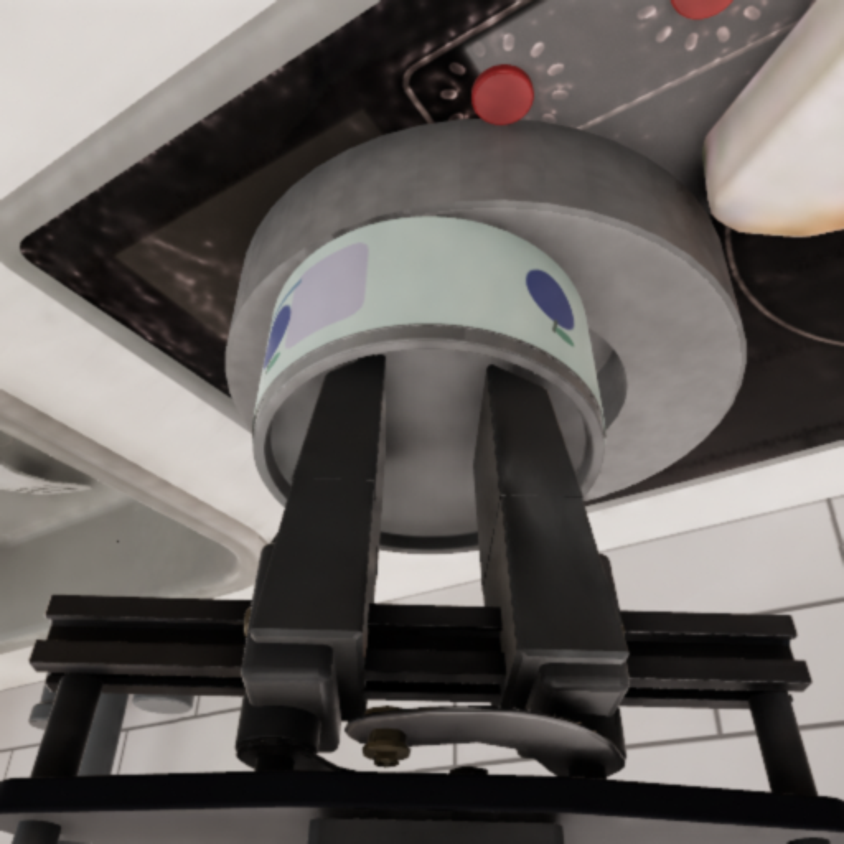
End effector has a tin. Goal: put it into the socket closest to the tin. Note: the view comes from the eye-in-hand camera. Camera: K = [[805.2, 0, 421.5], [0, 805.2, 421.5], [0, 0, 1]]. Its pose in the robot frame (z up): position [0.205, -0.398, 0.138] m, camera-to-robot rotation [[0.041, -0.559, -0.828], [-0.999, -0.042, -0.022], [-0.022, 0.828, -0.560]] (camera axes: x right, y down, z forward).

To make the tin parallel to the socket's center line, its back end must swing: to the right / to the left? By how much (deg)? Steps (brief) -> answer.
Leading end at (428, 347)
30 mm back along its center line: (428, 464)
If it were straight, that would be at (426, 474)
The difference has a component of 2.6 px to the right
At about 5.49 px/mm, that's 2.6 / 5.49 = 0.5 mm
Its back end leans asin(0.5 / 30) = 1° that way, so its leading end points to the left
So: 1° left
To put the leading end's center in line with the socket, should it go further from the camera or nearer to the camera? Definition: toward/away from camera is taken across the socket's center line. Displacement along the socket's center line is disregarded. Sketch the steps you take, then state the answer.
Leading end at (428, 347), socket at (480, 400)
Gap along the axis ≈ 5.2 mm
Pushed straight in, it lands at (429, 328)
Its miss has a component of 72.1 px nearer to the camera
Scale that way ≈ 2.79 px/mm
Offset = 72.1 / 2.79 = 25.8 mm
So: further
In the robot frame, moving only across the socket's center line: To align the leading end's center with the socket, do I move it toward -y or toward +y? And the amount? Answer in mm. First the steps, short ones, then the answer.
Move to the right ≈ 11.3 mm, along [0.08, -1.00, 0.00]
Move further from the camera ≈ 25.8 mm, along [-1.00, -0.08, 0.00]
y: 11.3 × -1.0 + 25.8 × -0.08 = -13.4 mm
So: 13.4 mm -y
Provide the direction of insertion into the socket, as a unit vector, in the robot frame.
[0.00, 0.00, -1.00]
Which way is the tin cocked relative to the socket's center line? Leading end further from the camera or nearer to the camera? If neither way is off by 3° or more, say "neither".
further
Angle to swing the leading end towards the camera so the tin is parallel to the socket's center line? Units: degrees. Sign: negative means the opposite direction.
6
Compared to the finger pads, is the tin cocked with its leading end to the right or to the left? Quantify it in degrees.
0°
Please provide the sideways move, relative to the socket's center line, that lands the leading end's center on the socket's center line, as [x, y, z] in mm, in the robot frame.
[-24.9, -13.2, 0.0]
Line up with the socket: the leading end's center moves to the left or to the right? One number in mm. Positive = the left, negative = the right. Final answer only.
-11.3
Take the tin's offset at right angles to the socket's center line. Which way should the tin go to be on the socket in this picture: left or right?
right
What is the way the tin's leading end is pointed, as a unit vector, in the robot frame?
[-0.11, 0.01, -0.99]
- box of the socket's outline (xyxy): [338, 302, 626, 473]
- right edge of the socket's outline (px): (625, 399)
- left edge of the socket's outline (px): (338, 400)
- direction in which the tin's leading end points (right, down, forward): [0.01, -0.76, 0.64]
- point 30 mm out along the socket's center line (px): (483, 514)
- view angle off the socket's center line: 54°
